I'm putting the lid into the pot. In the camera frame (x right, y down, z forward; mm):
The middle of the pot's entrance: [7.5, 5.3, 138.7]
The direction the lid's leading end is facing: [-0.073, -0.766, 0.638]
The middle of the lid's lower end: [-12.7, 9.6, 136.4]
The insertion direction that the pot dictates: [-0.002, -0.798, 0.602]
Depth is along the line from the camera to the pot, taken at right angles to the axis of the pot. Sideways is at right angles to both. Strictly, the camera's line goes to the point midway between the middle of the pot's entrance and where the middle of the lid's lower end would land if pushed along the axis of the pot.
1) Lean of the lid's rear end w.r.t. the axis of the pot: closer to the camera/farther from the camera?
closer

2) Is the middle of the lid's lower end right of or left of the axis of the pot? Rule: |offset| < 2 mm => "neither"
left

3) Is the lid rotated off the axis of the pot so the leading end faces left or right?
left

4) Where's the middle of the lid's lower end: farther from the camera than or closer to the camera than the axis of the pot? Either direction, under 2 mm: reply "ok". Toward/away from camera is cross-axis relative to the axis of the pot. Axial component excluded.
ok
